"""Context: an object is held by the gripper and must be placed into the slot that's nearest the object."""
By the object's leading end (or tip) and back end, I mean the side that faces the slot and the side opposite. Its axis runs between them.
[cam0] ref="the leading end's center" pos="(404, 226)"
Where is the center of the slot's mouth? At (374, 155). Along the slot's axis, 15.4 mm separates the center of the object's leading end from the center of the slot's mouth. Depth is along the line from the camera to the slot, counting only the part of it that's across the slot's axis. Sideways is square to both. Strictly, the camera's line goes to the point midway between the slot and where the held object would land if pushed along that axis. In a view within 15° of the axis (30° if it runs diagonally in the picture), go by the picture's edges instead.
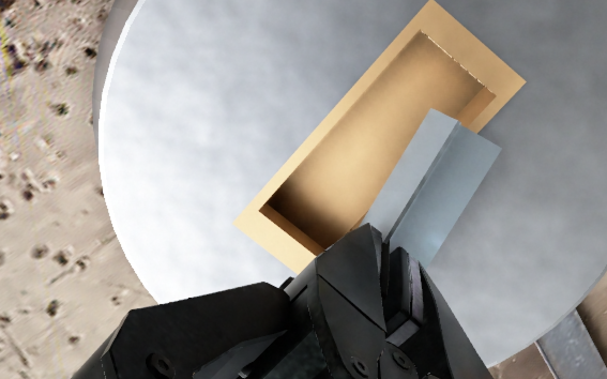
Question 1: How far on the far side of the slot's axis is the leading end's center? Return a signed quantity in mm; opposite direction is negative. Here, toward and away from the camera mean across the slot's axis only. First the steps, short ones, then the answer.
Leading end at (404, 226), slot at (374, 155)
Gap along the axis ≈ 15.4 mm
Pushed straight in, it lands at (393, 202)
Its miss has a component of 50.8 px away from the camera
Scale that way ≈ 4.25 px/mm
Offset = 50.8 / 4.25 = 12.0 mm
=> 12.0
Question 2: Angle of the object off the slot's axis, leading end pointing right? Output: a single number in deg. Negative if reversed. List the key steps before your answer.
Leading end at (404, 226)
10 mm back along its center line: (418, 240)
If it were straight, that would be at (413, 245)
The difference has a component of 6.1 px right
At about 5.18 px/mm, that's 6.1 / 5.18 = 1.2 mm
Its back end leans asin(1.2 / 10) = 7° that way, so its leading end points left
=> -7
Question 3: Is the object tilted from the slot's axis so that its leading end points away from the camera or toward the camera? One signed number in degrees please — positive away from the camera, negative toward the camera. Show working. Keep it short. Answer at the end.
Leading end at (404, 226)
10 mm back along its center line: (418, 240)
If it were straight, that would be at (413, 245)
The difference has a component of 2.0 px toward the camera
At about 4.68 px/mm, that's 2.0 / 4.68 = 0.4 mm
Its back end leans asin(0.4 / 10) = 2° that way, so its leading end points away from the camera
=> 2
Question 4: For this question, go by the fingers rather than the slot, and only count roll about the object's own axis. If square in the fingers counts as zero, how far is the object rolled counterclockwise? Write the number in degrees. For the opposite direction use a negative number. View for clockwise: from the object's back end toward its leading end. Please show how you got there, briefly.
Across its leading end, its midline runs from (346, 321) to (466, 127)
Square in the fingers, that would run from (330, 311) to (482, 139)
So it's rolled about 10° counterclockwise
=> 10
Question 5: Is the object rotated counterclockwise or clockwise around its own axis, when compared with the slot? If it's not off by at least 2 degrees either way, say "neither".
Counterclockwise
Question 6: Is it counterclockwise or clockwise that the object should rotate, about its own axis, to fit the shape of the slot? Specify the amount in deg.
Clockwise, 10 degrees
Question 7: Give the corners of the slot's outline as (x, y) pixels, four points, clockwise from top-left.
(419, 29), (496, 96), (332, 269), (258, 210)
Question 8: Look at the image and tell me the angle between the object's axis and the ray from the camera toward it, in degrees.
22 degrees
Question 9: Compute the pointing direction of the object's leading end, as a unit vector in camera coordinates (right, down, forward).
[-0.05, -0.24, 0.97]
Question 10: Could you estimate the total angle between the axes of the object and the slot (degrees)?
7 degrees
